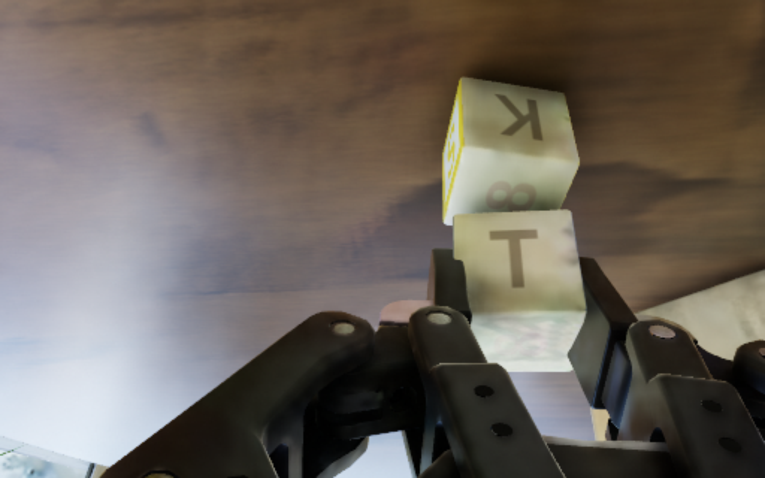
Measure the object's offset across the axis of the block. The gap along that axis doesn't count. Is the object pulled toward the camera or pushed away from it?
pushed

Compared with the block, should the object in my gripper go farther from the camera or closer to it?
It should go closer to the camera.

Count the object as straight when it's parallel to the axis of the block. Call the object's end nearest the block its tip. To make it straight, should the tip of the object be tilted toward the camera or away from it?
The tip should be tilted 3.9° away from the camera.

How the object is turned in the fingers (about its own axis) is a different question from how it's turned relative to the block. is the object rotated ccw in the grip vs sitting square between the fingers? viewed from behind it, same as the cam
yes

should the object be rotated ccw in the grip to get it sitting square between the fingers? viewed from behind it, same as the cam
no

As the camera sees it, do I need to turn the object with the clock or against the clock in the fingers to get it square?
with

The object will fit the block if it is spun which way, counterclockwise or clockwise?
clockwise

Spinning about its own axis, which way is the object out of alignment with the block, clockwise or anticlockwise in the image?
It's out anticlockwise.

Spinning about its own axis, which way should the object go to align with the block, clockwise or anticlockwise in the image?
It should go clockwise.
